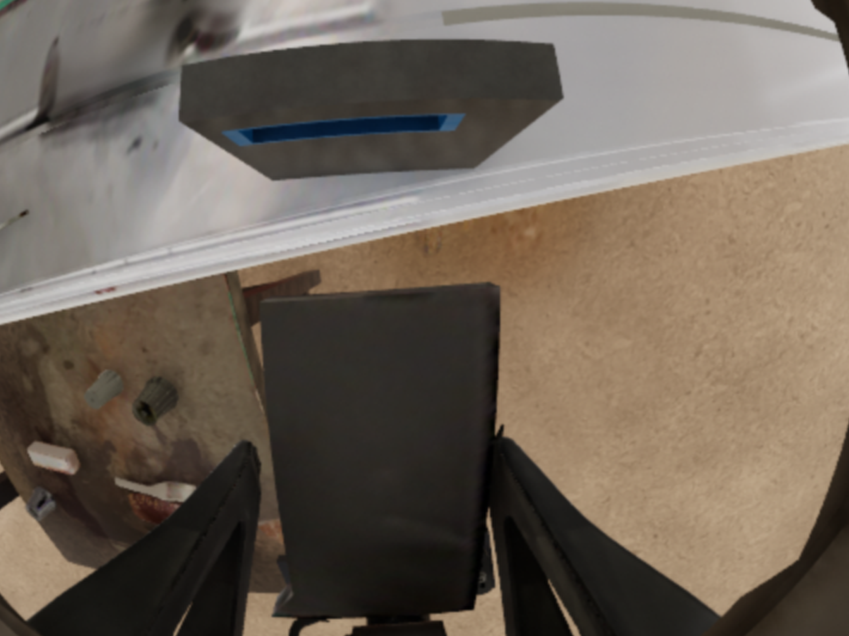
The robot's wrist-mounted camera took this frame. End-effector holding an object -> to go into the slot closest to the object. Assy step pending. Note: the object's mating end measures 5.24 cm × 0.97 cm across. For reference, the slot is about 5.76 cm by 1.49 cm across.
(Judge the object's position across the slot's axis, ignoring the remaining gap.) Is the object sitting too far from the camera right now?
No
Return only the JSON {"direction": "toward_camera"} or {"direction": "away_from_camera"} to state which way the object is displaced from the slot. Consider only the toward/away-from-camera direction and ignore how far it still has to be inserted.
{"direction": "toward_camera"}
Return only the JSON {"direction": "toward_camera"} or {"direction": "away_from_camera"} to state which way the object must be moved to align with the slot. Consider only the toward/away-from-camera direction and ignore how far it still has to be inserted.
{"direction": "away_from_camera"}
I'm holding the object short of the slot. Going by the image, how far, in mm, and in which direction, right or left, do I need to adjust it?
6.6 mm, left
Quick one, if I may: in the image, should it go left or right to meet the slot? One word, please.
left
